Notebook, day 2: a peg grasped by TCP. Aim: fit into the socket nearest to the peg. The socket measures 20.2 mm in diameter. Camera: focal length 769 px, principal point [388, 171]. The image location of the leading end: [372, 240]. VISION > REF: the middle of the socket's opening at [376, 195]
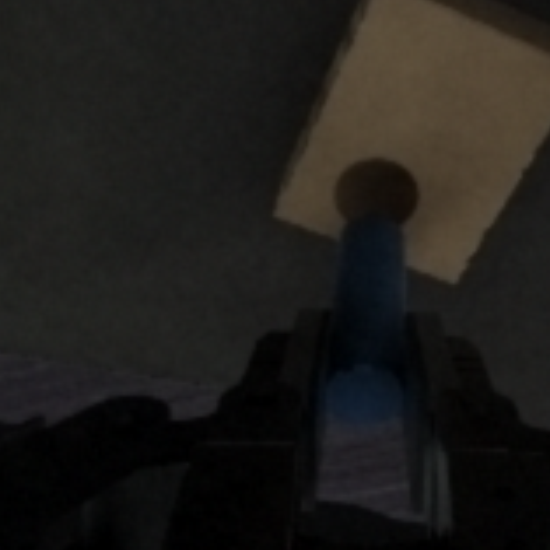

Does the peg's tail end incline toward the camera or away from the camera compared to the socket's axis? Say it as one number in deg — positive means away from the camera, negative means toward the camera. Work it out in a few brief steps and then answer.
Leading end at [372, 240]
30 mm back along its center line: [367, 325]
If it were straight, that would be at [366, 322]
The difference has a component of 3.0 px away from the camera
At about 3.69 px/mm, that's 3.0 / 3.69 = 0.8 mm
Its tail end leans asin(0.8 / 30) = 2° that way, so its leading end points toward the camera
=> +2

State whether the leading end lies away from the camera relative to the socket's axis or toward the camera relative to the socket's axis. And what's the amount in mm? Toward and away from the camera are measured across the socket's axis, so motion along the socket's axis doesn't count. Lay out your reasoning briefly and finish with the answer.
Leading end at [372, 240], socket at [376, 195]
Gap along the axis ≈ 0.9 mm
Pushed straight in, it lands at [372, 238]
Its miss has a component of 42.7 px away from the camera
Scale that way ≈ 3.5 px/mm
Offset = 42.7 / 3.5 = 12.2 mm
=> Away, 12.2 mm
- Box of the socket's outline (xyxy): [333, 158, 418, 231]
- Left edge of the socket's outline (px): [333, 193]
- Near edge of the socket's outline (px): [378, 158]
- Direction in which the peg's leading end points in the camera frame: [0.01, -0.52, 0.86]
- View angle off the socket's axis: 31 degrees
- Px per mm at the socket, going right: 4.2
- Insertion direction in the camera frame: [0.02, -0.49, 0.87]
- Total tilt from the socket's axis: 2 degrees
